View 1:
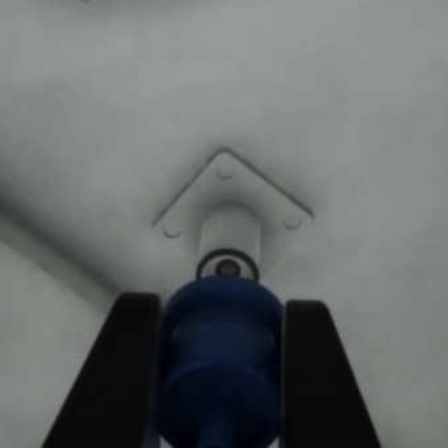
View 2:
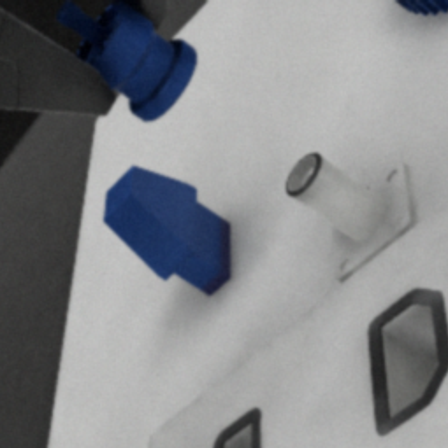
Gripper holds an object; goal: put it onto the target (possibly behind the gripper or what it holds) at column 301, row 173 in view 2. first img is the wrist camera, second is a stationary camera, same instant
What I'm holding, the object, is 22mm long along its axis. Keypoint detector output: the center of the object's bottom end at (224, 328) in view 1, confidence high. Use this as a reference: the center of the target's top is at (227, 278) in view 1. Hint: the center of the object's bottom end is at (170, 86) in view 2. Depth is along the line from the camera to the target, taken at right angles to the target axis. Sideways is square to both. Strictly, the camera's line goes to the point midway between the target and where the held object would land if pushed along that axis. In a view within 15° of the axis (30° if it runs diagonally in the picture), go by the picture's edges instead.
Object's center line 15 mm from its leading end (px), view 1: (218, 411)
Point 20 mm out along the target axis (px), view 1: (219, 361)
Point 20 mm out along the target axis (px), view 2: (209, 108)
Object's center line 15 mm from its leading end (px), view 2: (98, 34)
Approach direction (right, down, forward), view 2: [0.80, 0.47, 0.39]
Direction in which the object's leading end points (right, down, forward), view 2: [0.79, 0.47, 0.40]
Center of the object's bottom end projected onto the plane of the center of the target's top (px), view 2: (284, 165)
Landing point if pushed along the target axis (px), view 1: (233, 227)

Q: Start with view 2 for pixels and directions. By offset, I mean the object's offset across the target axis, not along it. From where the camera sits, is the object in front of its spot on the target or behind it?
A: behind

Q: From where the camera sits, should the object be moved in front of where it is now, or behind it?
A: in front

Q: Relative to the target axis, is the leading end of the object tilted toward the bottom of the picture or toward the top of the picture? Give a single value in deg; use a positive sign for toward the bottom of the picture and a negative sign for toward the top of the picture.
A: 0
